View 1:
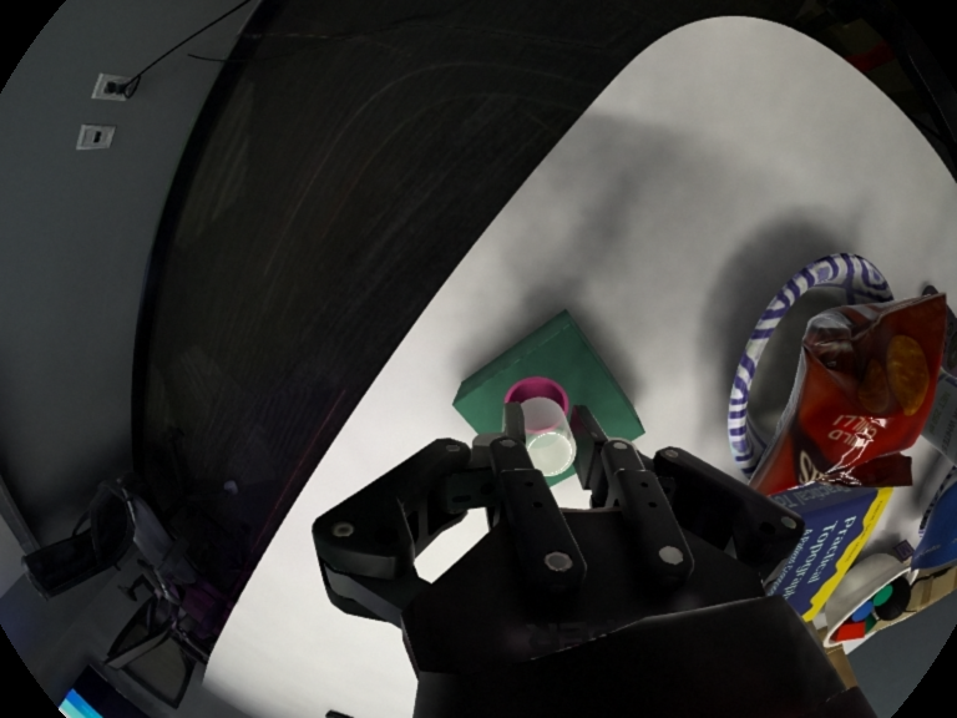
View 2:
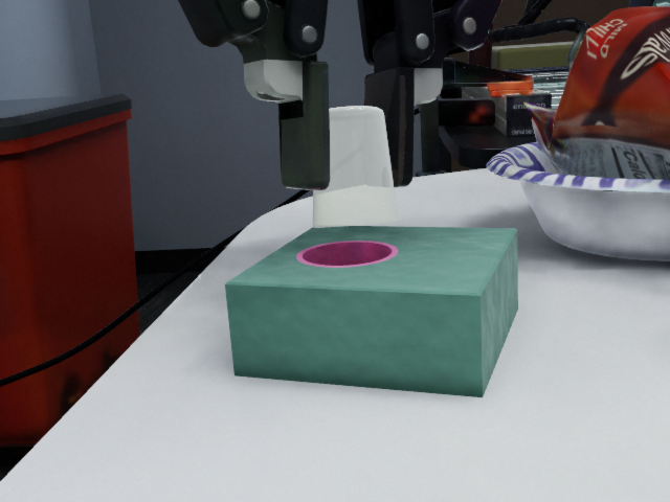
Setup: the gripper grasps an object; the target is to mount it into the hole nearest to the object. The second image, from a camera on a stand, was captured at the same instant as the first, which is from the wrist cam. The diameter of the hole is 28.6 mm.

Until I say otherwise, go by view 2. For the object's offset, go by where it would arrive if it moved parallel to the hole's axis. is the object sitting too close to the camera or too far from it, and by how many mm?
too close to the camera, 2.8 mm

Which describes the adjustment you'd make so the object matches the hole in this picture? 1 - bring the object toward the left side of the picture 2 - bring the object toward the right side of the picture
1

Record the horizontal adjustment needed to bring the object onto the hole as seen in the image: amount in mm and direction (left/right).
3.2 mm left

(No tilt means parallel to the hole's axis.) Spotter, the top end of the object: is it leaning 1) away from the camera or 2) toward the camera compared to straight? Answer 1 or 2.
1

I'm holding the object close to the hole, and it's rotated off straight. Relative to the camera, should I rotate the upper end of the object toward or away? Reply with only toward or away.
toward
